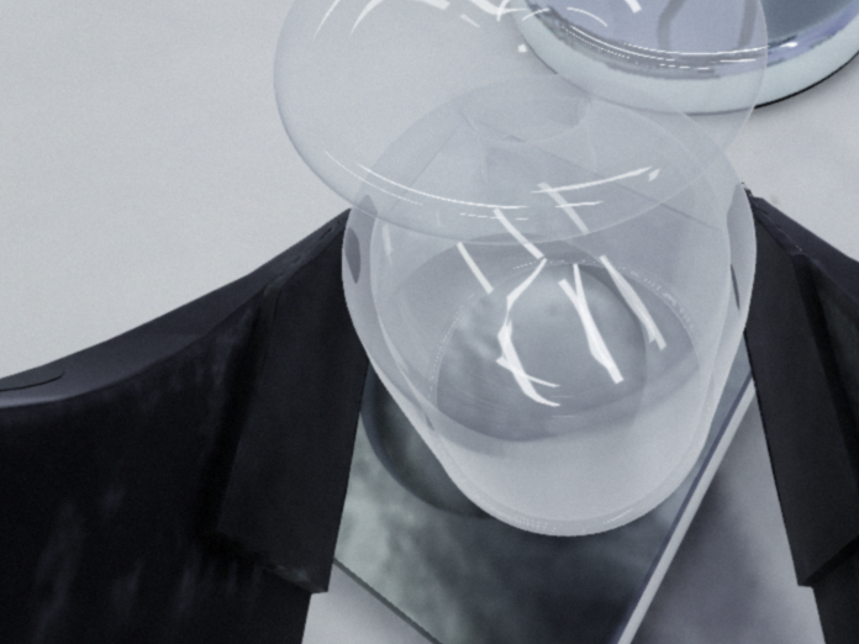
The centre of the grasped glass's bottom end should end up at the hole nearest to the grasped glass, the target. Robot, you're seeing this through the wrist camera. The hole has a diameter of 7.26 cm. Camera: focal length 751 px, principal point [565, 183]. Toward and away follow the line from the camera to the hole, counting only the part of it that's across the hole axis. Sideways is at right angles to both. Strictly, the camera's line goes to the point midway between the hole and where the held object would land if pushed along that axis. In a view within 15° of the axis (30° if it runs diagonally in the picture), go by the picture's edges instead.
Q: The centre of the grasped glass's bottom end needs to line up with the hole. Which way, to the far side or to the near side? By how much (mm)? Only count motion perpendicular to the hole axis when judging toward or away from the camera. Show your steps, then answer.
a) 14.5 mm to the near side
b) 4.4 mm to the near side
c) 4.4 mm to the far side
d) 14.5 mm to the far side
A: Leading end at [568, 380], hole at [499, 360]
Gap along the axis ≈ 4.4 mm
Pushed straight in, it lands at [570, 386]
Its miss has a component of 56.1 px to the near side
Scale that way ≈ 3.88 px/mm
Offset = 56.1 / 3.88 = 14.5 mm
Final answer: d

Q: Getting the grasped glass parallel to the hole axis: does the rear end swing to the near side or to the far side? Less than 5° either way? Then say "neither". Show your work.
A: Leading end at [568, 380]
50 mm back along its center line: [554, 280]
If it were straight, that would be at [533, 293]
The difference has a component of 2.6 px to the far side
At about 4.96 px/mm, that's 2.6 / 4.96 = 0.5 mm
Its rear end leans asin(0.5 / 50) = 1° that way, so its leading end points to the near side
Final answer: neither

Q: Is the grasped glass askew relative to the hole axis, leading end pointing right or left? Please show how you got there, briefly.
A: Leading end at [568, 380]
50 mm back along its center line: [554, 280]
If it were straight, that would be at [533, 293]
The difference has a component of 24.8 px right
At about 5.5 px/mm, that's 24.8 / 5.5 = 4.5 mm
Its rear end leans asin(4.5 / 50) = 5° that way, so its leading end points left
Final answer: left

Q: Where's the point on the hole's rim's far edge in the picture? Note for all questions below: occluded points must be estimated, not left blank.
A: [446, 249]

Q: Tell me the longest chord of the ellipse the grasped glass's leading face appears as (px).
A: 290

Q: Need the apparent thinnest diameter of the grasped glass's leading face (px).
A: 279

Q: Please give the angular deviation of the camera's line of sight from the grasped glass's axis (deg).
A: 21

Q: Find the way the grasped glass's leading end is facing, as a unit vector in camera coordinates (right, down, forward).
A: [0.05, 0.58, 0.81]

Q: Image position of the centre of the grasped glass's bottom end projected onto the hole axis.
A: [496, 354]
